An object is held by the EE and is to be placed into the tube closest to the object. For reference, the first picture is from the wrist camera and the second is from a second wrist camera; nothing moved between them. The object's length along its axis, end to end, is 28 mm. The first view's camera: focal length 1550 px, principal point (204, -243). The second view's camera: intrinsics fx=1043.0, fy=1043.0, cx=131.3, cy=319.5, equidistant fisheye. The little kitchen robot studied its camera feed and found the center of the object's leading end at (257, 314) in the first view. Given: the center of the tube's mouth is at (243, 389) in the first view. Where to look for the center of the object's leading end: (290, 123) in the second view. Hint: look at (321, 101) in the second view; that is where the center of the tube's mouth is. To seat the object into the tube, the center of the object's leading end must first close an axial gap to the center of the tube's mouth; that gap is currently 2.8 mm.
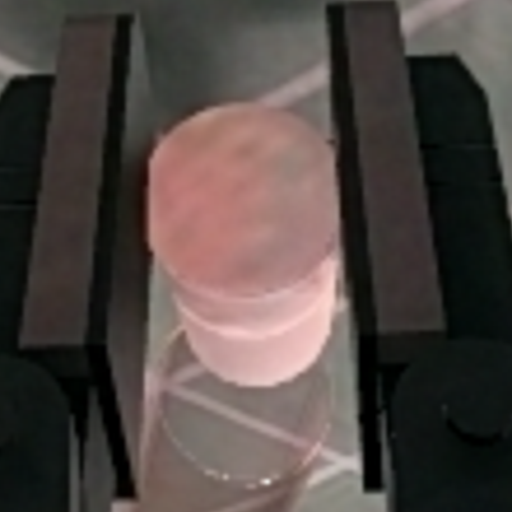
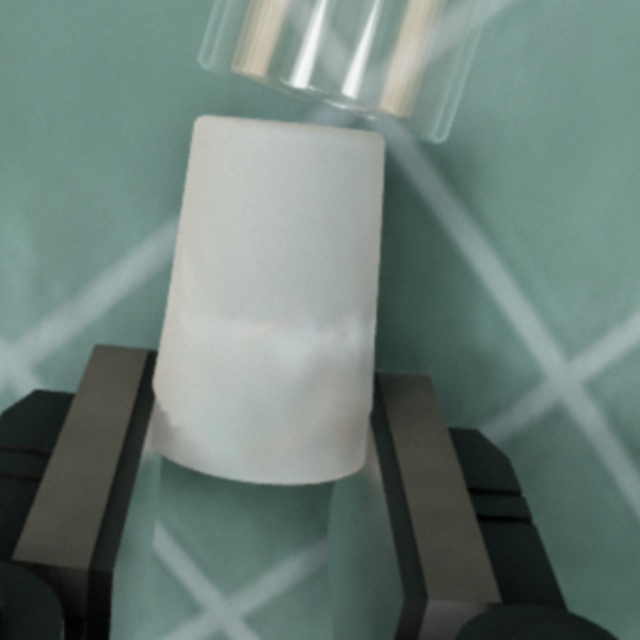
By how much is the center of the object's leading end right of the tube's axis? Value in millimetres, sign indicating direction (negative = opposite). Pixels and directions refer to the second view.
-1.8

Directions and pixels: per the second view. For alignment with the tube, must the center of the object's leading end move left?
no

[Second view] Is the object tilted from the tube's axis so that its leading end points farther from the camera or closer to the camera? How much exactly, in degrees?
farther, 3°

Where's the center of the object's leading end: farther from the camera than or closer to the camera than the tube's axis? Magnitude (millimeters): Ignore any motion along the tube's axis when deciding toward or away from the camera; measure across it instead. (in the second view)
farther, 6.8 mm
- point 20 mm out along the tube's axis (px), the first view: (272, 297)
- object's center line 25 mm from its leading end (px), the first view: (244, 207)
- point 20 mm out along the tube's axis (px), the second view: (245, 342)
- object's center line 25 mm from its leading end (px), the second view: (260, 413)
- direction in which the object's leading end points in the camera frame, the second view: [0.08, -0.97, -0.21]
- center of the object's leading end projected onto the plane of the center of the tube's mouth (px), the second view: (300, 91)
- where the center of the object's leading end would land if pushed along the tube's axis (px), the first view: (253, 327)
